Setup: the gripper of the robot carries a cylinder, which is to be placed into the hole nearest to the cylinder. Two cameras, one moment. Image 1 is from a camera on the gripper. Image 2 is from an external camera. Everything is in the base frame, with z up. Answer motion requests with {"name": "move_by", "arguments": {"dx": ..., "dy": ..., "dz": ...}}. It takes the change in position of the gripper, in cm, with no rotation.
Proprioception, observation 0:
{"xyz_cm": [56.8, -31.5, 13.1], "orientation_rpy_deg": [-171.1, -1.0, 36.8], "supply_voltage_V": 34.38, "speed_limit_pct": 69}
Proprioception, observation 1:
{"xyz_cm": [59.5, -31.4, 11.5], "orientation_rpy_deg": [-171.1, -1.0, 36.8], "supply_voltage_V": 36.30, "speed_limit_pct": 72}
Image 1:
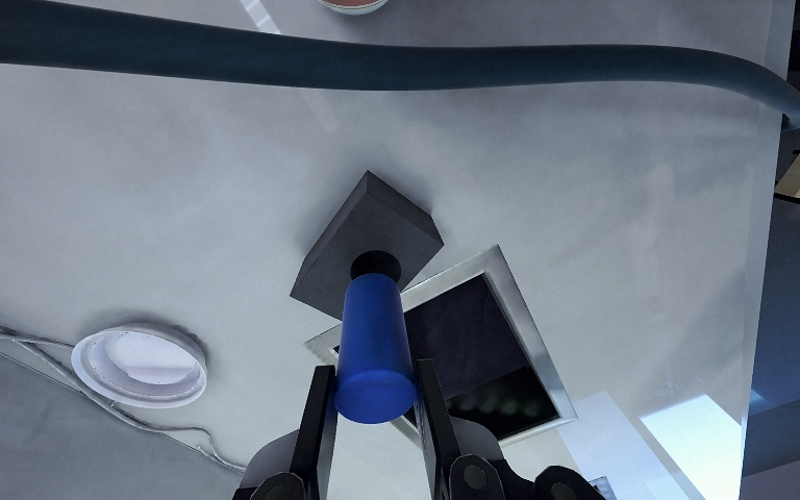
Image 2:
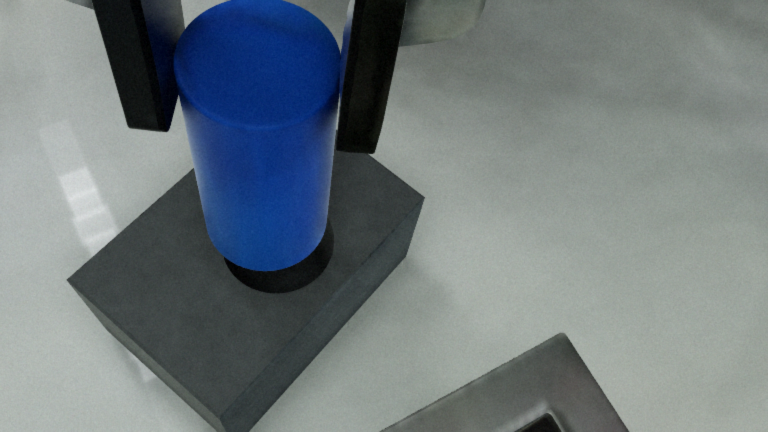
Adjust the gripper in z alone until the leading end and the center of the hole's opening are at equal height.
{"name": "move_by", "arguments": {"dx": 0.0, "dy": 0.0, "dz": -1.9}}
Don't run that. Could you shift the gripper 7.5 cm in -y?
{"name": "move_by", "arguments": {"dx": 0.0, "dy": -7.5, "dz": 0.0}}
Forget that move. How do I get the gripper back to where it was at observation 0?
{"name": "move_by", "arguments": {"dx": -2.7, "dy": -0.1, "dz": 1.6}}
